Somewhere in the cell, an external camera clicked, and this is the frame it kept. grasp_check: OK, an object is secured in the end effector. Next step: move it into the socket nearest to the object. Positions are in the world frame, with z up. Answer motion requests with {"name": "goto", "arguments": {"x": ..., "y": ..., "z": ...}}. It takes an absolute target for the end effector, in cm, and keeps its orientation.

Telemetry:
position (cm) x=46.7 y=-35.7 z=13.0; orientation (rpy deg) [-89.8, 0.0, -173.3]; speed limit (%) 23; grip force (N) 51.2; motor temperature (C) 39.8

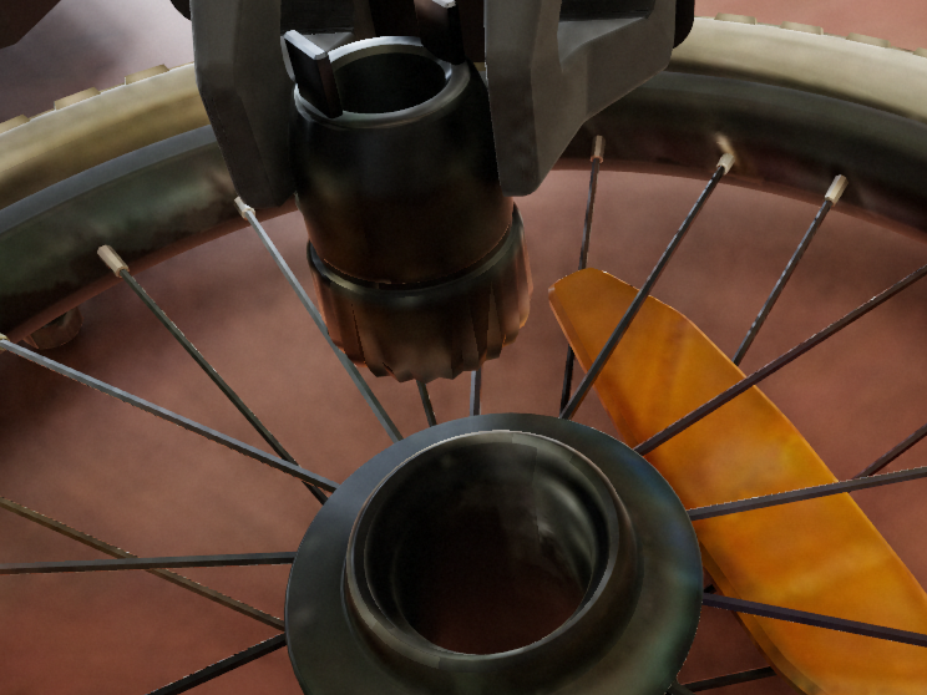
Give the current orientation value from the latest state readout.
[-89.8, 0.0, -173.3]

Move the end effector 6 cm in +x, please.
{"name": "goto", "arguments": {"x": 52.7, "y": -35.7, "z": 13.0}}
